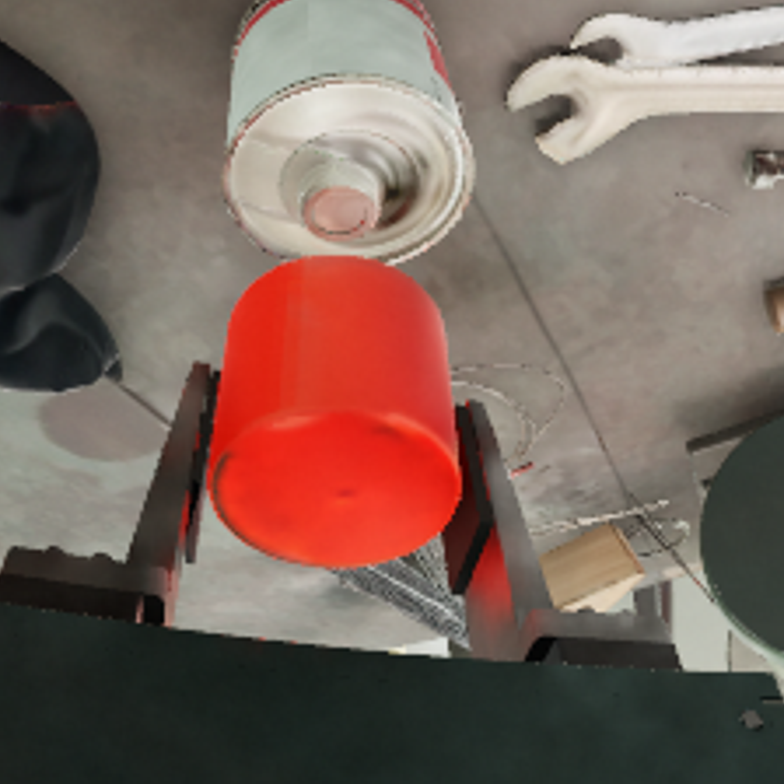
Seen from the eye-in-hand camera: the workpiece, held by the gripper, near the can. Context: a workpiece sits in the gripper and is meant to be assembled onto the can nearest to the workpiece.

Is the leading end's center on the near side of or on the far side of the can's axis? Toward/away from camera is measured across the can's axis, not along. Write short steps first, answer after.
Leading end at (336, 344), can at (339, 214)
Gap along the axis ≈ 34.2 mm
Pushed straight on, it lands at (330, 254)
Its miss has a component of 38.7 px to the far side
Scale that way ≈ 2.66 px/mm
Offset = 38.7 / 2.66 = 14.5 mm
Final answer: far side
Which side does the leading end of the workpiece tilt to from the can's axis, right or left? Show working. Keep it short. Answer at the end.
Leading end at (336, 344)
50 mm back along its center line: (333, 494)
If it were straight, that would be at (345, 514)
The difference has a component of 10.1 px left
At about 4.54 px/mm, that's 10.1 / 4.54 = 2.2 mm
Its back end leans asin(2.2 / 50) = 3° that way, so its leading end points right
Final answer: right
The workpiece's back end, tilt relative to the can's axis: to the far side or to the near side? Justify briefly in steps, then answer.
Leading end at (336, 344)
50 mm back along its center line: (333, 494)
If it were straight, that would be at (345, 514)
The difference has a component of 17.9 px to the near side
At about 2.26 px/mm, that's 17.9 / 2.26 = 7.9 mm
Its back end leans asin(7.9 / 50) = 9° that way, so its leading end points to the far side
Final answer: near side
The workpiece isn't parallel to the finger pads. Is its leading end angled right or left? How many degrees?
0 degrees
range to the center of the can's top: 23.1 cm
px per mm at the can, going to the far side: 2.8
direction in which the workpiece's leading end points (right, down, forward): [0.03, -0.74, 0.67]
